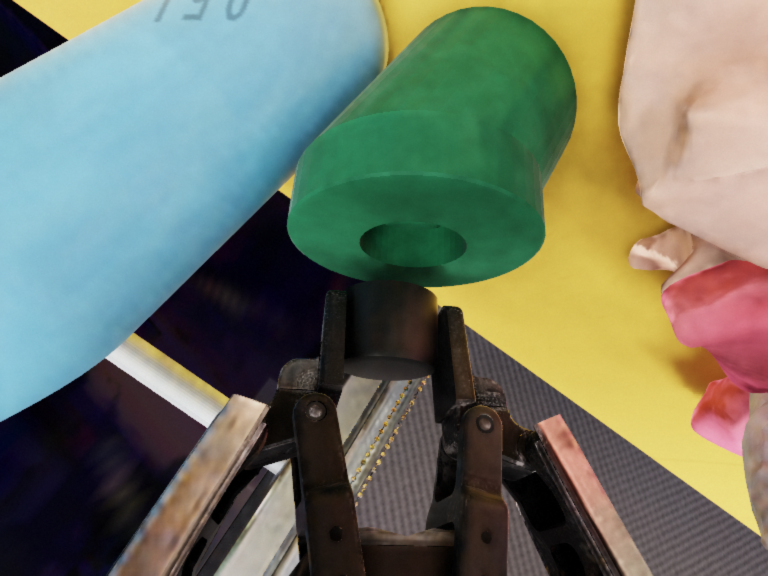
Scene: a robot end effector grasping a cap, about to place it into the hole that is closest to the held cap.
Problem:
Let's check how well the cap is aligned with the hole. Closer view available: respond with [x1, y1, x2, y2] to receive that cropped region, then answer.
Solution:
[270, 170, 520, 420]
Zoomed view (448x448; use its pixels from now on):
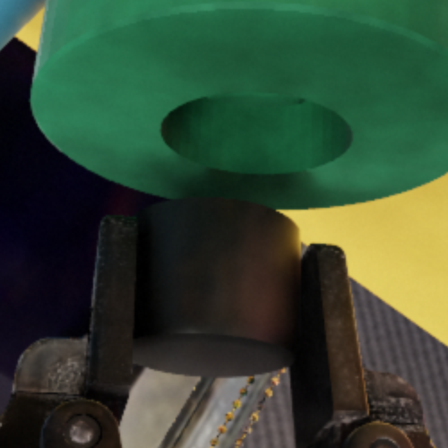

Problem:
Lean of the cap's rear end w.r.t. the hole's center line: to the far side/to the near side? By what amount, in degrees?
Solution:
near side, 5 degrees

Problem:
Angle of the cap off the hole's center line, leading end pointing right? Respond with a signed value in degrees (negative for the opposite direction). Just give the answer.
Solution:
-1

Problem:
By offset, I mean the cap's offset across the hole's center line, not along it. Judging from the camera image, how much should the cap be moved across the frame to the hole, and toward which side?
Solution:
7.6 mm toward the right

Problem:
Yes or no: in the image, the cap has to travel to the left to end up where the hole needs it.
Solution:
No

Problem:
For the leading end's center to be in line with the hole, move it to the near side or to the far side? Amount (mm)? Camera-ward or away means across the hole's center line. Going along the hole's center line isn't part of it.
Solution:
near side, 16.6 mm

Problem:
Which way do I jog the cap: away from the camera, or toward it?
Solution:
toward
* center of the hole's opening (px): x=255, y=138
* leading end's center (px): x=213, y=234
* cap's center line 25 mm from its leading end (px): x=208, y=348
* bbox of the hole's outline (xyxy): [160, 92, 352, 174]
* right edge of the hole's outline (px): x=351, y=143
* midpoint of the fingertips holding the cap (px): x=213, y=248
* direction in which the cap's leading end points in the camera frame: [0.05, -0.91, 0.41]
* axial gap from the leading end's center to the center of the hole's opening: 15.6 mm
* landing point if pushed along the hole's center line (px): x=217, y=167
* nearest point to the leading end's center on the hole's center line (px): x=251, y=211
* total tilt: 6 degrees
